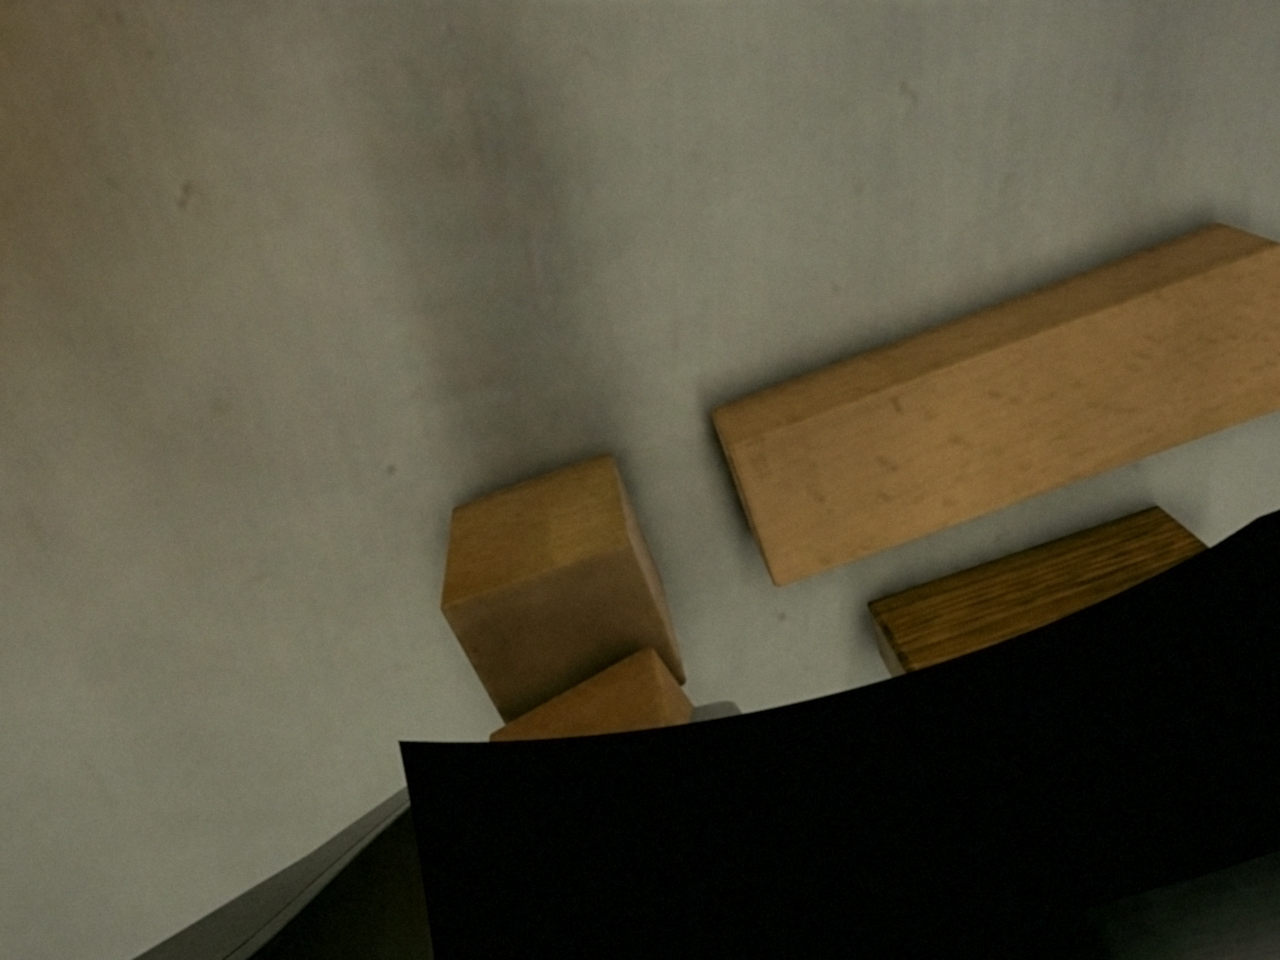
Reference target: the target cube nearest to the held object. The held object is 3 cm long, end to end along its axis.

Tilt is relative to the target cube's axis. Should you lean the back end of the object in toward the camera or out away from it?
away
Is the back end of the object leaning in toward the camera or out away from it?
toward
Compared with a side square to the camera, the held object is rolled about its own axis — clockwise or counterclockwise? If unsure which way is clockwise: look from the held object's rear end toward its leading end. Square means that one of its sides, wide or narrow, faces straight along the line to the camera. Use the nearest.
counterclockwise
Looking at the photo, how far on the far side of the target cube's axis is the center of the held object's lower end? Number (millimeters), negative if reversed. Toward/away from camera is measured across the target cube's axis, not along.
19.1
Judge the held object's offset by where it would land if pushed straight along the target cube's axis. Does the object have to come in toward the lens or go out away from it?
in
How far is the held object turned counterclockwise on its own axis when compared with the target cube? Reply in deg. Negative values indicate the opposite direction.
11
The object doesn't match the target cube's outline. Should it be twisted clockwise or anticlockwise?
clockwise
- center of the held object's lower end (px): (616, 750)
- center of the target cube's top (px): (568, 649)
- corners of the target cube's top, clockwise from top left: (436, 608), (630, 540), (690, 687), (514, 746)
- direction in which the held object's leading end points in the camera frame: [-0.11, -0.40, 0.91]
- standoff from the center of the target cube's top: 3.0 mm
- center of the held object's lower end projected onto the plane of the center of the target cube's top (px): (614, 736)
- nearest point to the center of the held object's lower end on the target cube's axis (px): (569, 662)
